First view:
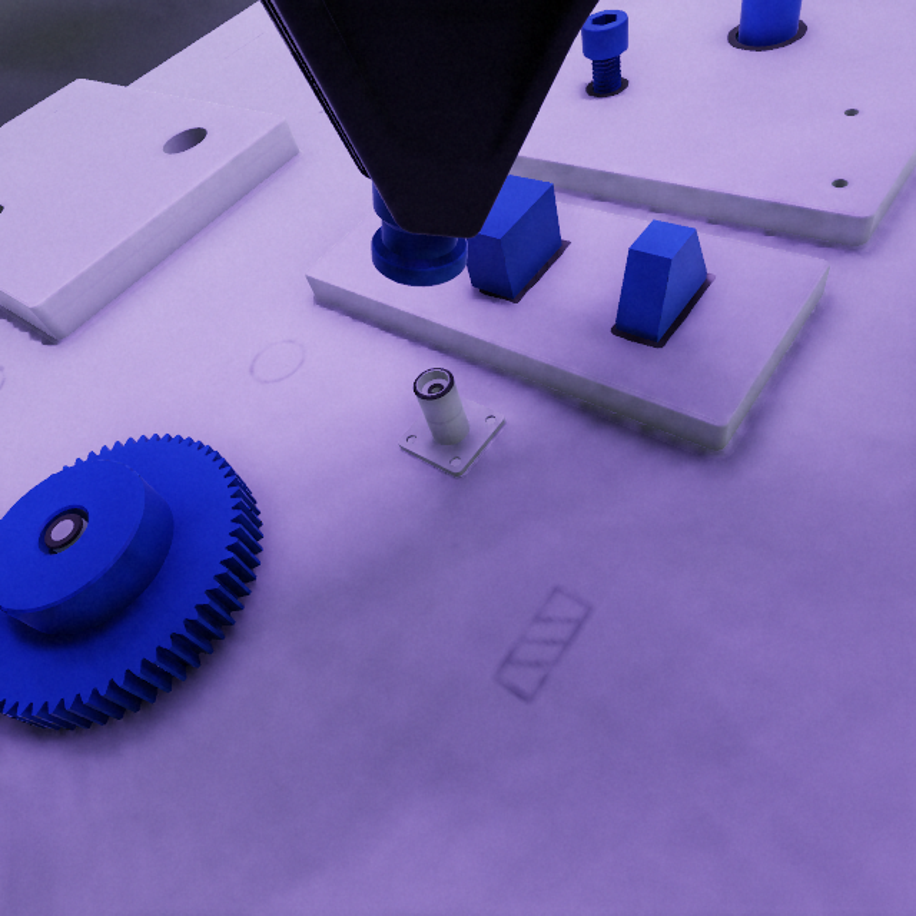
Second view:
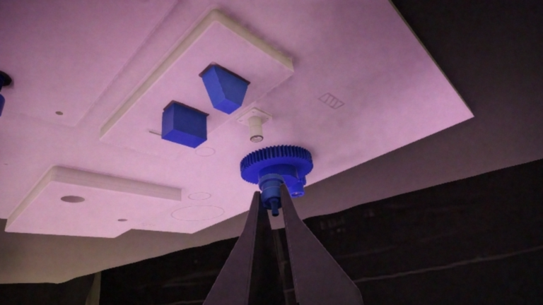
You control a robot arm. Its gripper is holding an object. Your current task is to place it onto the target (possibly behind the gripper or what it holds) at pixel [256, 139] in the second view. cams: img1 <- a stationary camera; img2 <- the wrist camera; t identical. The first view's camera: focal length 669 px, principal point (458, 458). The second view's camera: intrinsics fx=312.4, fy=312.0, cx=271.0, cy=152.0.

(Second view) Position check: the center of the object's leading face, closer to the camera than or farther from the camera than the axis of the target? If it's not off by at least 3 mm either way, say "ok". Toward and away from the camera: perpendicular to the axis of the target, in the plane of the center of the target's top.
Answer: closer
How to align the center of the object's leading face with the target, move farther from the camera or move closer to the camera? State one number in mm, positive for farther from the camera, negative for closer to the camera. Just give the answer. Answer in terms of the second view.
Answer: 5.3
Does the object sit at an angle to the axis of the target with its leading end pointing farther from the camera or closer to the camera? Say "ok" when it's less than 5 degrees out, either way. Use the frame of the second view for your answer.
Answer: farther
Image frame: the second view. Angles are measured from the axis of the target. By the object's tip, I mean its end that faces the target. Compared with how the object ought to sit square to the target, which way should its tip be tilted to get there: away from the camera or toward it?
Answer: Toward it
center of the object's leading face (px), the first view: (419, 260)
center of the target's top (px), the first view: (432, 382)
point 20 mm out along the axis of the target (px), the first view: (403, 304)
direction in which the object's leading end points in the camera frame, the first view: [-0.05, 0.65, 0.76]
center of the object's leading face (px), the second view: (271, 181)
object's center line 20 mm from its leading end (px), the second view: (275, 211)
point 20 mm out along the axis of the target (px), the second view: (260, 168)
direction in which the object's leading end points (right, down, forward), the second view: [-0.11, -0.73, 0.67]
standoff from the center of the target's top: 31.2 mm
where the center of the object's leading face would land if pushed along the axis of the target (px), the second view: (264, 134)
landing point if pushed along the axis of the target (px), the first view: (463, 393)
